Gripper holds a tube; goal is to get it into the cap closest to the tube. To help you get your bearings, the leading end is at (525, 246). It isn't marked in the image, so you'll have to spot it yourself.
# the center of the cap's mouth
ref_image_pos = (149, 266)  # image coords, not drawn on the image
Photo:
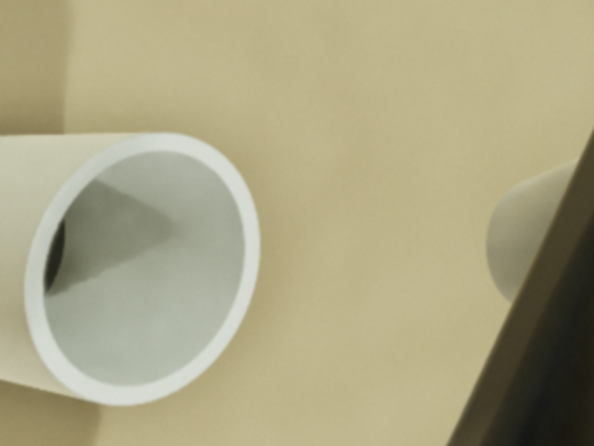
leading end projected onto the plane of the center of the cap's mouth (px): (260, 223)

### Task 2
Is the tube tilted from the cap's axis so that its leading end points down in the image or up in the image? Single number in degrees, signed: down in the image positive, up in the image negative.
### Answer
8
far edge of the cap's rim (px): (242, 274)

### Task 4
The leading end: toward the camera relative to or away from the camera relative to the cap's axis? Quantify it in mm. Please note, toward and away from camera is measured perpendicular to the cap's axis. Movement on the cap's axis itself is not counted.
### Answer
away, 7.0 mm

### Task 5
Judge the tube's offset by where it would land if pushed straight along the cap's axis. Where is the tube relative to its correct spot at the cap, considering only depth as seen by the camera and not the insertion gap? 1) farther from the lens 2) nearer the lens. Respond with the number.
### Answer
1
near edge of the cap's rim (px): (47, 258)
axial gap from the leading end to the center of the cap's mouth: 22.2 mm
